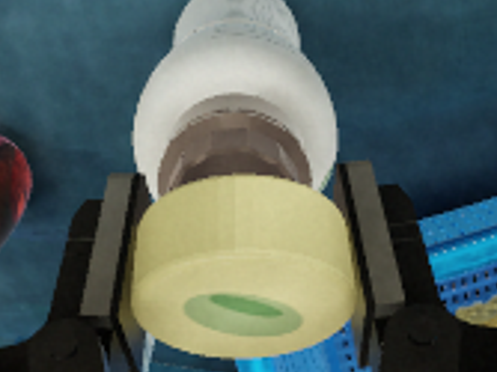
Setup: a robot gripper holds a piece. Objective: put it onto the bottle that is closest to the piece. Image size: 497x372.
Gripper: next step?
Swing the piece's rear end 27.3° towards the camera, pivoting on its leading end. Move the piece 1.6 mm left and 11.9 mm away from the camera. Then slide it straight on.
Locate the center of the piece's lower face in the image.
(242, 236)
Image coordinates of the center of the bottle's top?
(234, 209)
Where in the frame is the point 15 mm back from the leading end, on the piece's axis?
(243, 302)
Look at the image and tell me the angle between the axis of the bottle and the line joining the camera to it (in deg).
25.8°
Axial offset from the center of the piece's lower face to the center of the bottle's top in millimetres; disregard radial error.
36.5 mm
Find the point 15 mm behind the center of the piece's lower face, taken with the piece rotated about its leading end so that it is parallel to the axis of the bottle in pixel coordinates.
(242, 275)
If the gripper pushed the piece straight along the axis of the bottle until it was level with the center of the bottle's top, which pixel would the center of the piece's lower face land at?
(241, 166)
